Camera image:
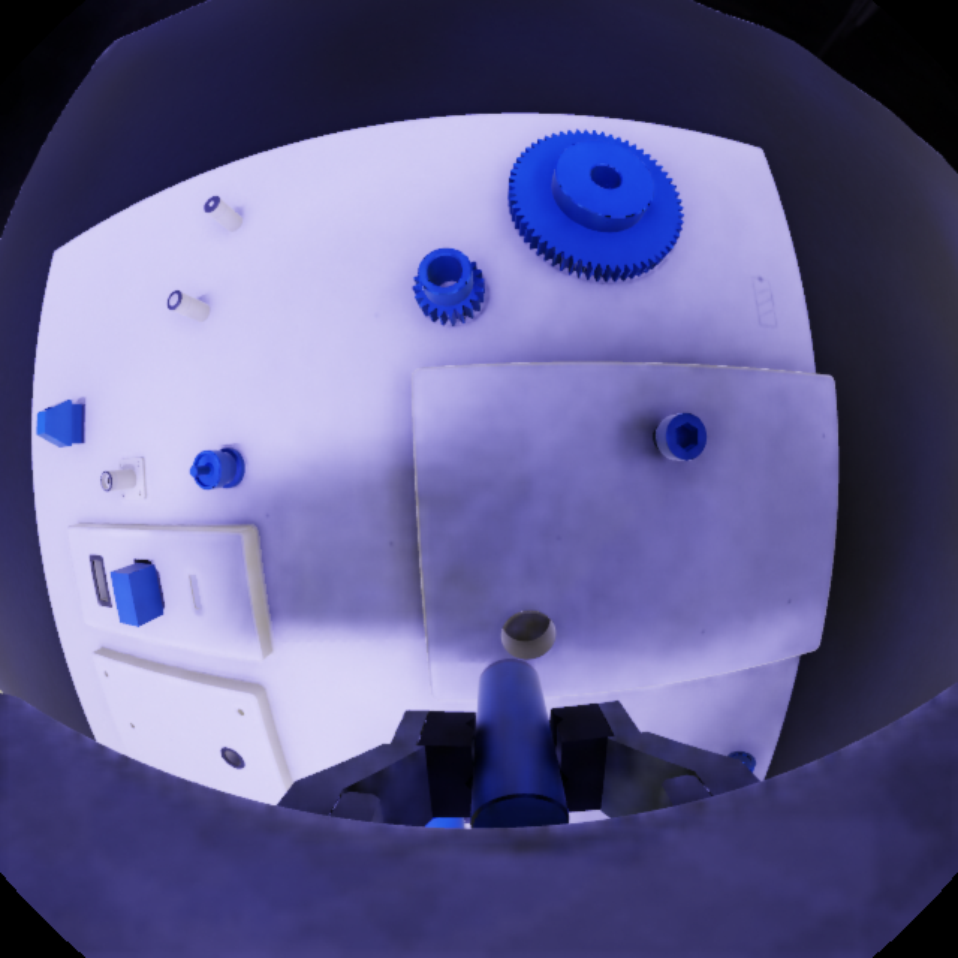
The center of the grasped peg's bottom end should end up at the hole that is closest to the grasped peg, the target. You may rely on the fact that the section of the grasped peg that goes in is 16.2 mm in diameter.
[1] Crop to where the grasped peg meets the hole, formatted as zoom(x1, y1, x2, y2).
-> zoom(400, 620, 700, 920)
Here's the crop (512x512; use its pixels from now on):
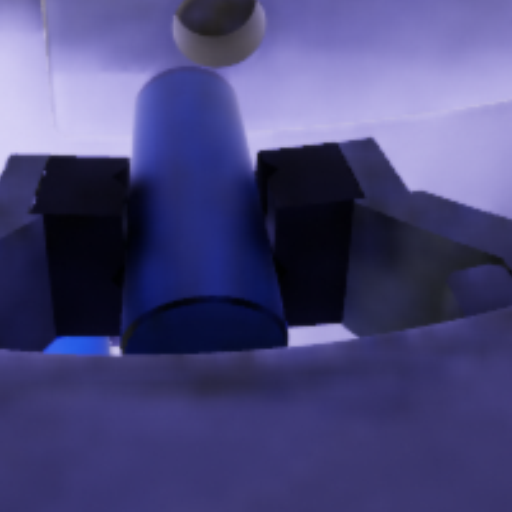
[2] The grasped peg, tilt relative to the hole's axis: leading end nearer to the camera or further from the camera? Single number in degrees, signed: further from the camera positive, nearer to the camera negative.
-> 0
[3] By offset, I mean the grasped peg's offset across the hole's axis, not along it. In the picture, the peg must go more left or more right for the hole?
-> More right
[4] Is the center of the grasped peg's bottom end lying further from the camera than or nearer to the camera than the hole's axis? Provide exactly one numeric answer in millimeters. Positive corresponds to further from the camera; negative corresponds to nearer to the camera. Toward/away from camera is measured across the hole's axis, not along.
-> 3
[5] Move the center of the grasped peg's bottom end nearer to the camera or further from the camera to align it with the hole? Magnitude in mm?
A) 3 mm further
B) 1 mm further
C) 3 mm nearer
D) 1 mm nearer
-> C
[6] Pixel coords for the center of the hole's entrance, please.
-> (219, 27)
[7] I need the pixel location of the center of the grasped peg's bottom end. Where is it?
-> (186, 110)
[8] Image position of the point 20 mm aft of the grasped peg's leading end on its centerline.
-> (191, 184)
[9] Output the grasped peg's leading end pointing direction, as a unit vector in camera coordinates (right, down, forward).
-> [0.03, -0.05, 1.00]
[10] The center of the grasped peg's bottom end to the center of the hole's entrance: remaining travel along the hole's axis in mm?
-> 23 mm
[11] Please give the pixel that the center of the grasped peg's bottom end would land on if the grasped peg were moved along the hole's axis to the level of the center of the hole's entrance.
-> (183, 47)
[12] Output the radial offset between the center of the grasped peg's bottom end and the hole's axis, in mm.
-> 8 mm
